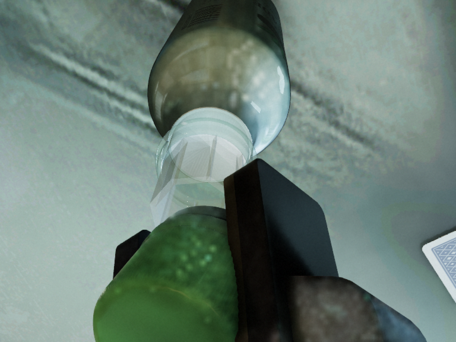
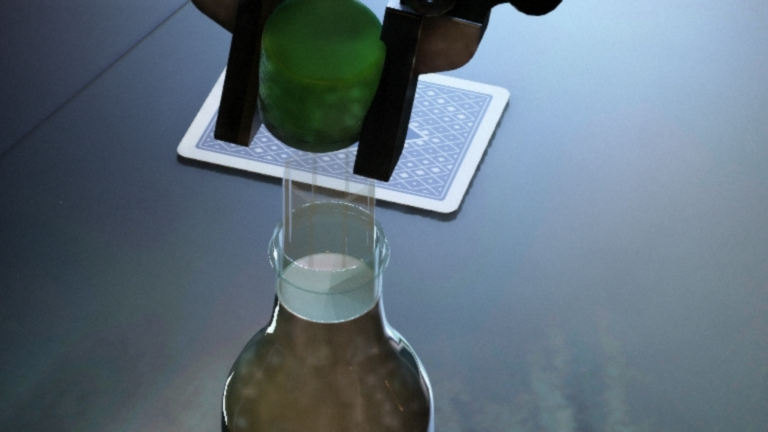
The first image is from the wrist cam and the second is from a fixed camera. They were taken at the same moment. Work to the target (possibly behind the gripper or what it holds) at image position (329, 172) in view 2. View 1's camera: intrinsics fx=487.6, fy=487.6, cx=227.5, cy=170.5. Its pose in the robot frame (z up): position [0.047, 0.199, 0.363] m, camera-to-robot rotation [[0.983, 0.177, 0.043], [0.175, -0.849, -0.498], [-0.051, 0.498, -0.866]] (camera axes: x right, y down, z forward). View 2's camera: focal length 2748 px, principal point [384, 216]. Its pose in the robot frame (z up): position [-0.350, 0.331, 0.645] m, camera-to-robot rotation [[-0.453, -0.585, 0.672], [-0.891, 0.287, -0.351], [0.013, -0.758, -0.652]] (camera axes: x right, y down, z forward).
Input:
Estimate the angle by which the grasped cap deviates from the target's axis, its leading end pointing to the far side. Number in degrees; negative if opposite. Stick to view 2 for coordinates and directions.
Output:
15
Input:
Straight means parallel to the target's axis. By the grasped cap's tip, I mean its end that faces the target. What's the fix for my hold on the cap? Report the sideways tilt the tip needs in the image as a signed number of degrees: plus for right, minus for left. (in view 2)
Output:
4°
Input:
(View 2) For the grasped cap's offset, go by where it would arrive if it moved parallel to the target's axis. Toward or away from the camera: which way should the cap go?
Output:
Toward the camera
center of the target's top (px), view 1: [197, 216]
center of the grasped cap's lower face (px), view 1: [214, 264]
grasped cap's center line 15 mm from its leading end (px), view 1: [184, 316]
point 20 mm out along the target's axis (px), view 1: [185, 281]
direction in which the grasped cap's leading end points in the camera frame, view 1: [0.30, -0.39, 0.87]
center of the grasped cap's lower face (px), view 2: [316, 104]
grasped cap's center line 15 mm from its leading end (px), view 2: [322, 60]
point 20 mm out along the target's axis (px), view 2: [329, 97]
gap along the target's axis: 14.8 mm
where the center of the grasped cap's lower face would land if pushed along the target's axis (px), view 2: [317, 160]
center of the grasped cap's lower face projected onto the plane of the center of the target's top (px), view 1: [219, 218]
